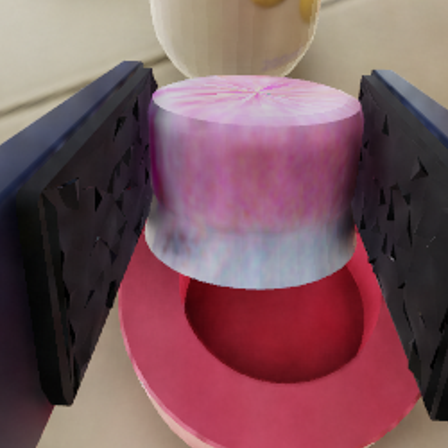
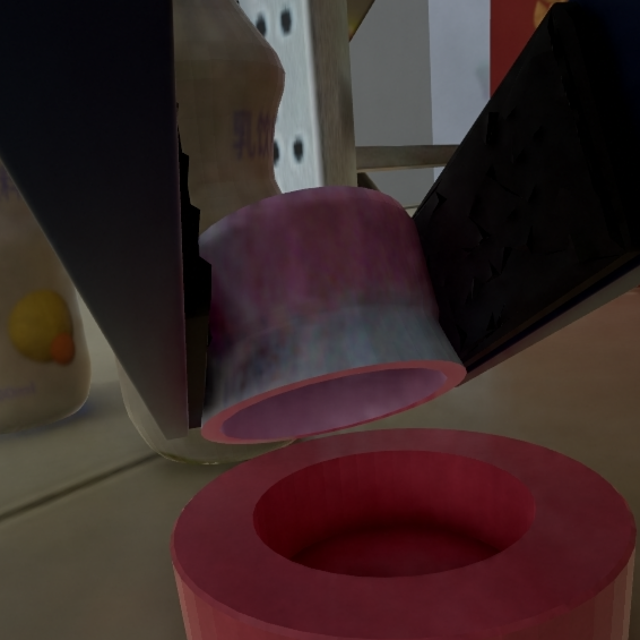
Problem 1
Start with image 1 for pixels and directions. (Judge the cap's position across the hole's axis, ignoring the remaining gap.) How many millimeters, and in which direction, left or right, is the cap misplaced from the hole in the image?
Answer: 7 mm, left
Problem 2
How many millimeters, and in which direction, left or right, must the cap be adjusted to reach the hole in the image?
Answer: 7 mm, right
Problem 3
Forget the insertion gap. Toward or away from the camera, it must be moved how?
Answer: Toward the camera
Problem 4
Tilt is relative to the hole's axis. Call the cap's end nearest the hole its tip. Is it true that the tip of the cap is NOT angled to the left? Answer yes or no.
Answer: yes
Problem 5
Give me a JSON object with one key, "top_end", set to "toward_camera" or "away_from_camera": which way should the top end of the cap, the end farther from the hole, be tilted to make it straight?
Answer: {"top_end": "toward_camera"}
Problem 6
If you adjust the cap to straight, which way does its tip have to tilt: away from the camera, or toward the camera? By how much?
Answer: Away from the camera, 30 degrees
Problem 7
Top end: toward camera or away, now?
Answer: away
